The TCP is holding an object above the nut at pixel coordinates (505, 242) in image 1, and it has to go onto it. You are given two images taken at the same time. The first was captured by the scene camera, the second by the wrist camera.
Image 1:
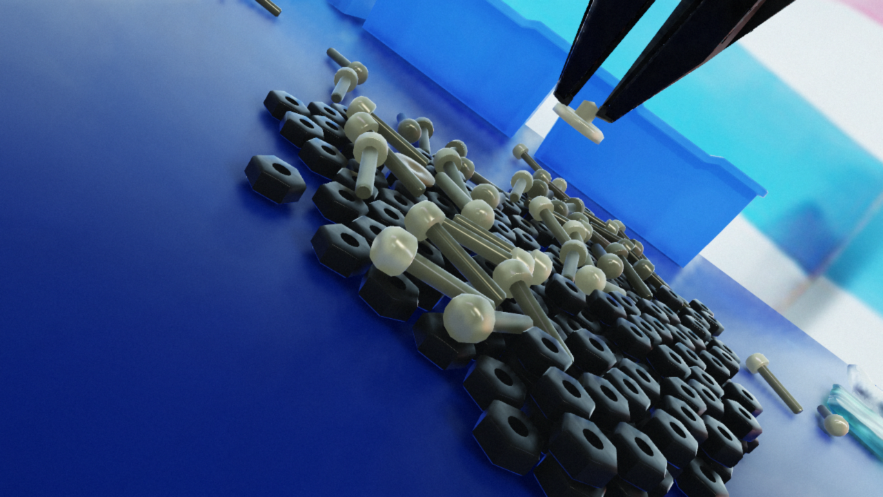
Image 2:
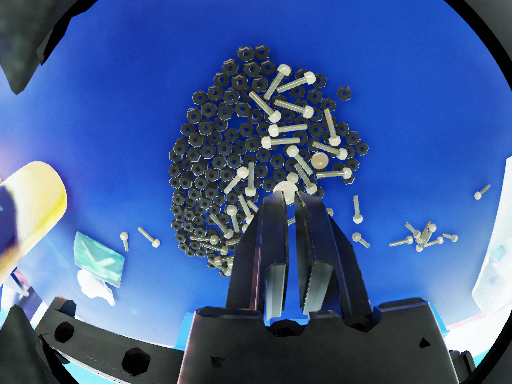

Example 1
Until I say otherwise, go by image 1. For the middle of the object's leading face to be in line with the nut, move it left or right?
right
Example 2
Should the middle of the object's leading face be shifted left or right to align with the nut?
right
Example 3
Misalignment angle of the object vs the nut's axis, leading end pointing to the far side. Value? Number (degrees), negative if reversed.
+1
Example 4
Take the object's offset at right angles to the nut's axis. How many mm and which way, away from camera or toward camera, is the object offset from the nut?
4.5 mm away from the camera.
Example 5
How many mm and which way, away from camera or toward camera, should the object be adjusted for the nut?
4.5 mm toward the camera.
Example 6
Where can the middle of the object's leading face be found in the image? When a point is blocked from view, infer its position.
[575, 126]
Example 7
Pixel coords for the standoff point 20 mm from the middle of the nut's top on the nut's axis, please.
[567, 164]
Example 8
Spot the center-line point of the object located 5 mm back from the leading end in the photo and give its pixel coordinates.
[591, 105]
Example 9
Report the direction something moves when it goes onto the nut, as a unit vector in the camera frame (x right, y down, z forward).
[-0.56, 0.76, 0.33]
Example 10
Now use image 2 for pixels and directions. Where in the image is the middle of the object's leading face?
[285, 192]
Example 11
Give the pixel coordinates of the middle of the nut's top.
[277, 162]
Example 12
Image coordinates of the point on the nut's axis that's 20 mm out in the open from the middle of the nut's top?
[279, 177]
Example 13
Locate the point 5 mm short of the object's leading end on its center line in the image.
[286, 197]
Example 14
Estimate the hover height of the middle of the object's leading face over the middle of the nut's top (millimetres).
26.3
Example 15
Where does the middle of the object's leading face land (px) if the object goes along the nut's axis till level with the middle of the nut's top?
[282, 170]
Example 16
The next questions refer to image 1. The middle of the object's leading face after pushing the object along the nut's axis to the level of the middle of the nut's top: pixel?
[496, 228]
